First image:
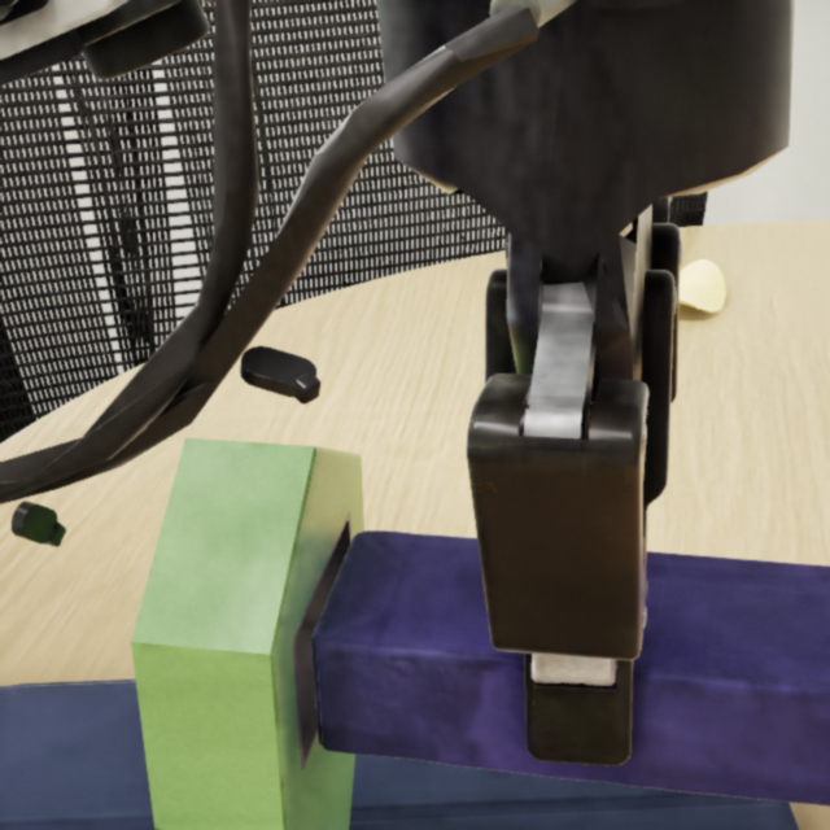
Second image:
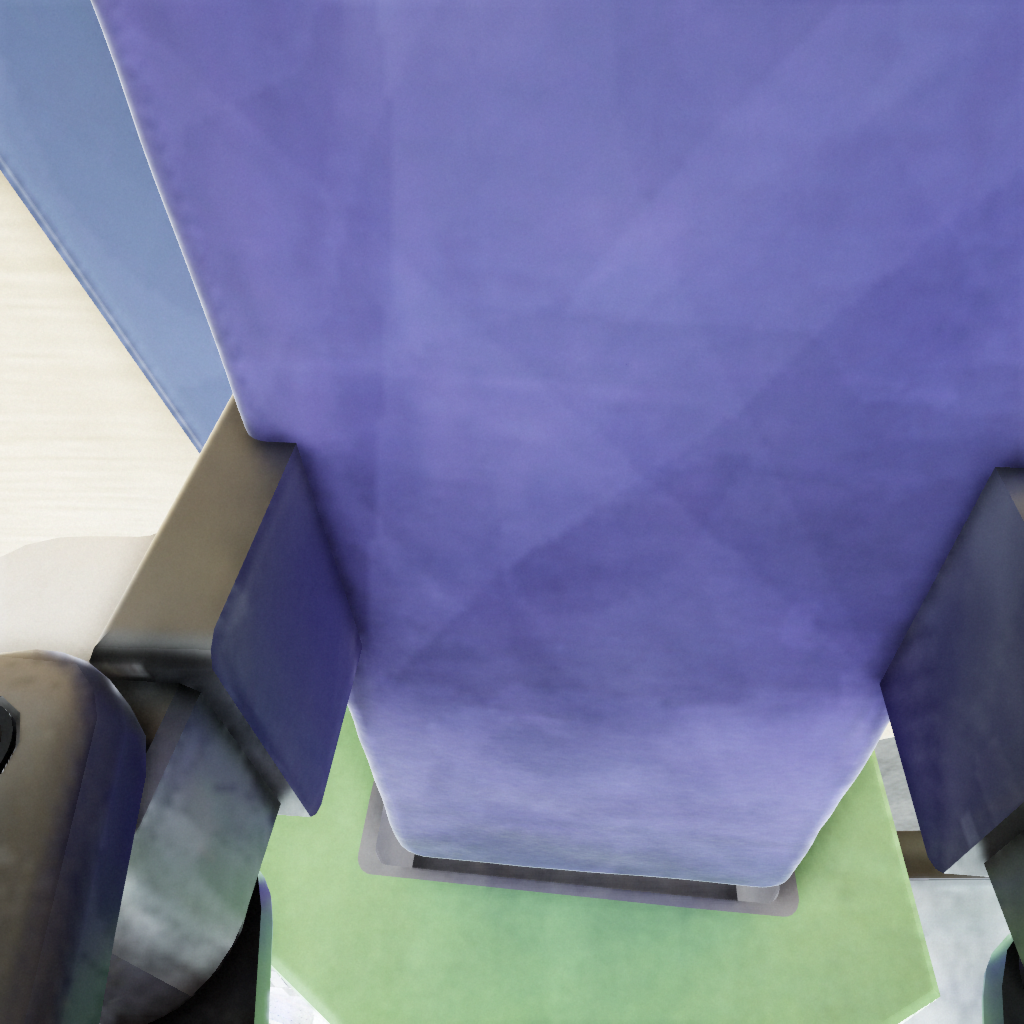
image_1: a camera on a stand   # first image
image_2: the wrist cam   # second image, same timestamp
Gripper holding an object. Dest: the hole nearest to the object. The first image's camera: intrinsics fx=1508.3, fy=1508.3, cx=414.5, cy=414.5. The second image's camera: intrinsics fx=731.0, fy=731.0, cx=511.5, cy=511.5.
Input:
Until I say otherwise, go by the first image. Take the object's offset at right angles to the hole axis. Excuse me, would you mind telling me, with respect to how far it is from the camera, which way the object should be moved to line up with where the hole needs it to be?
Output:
Farther from the camera
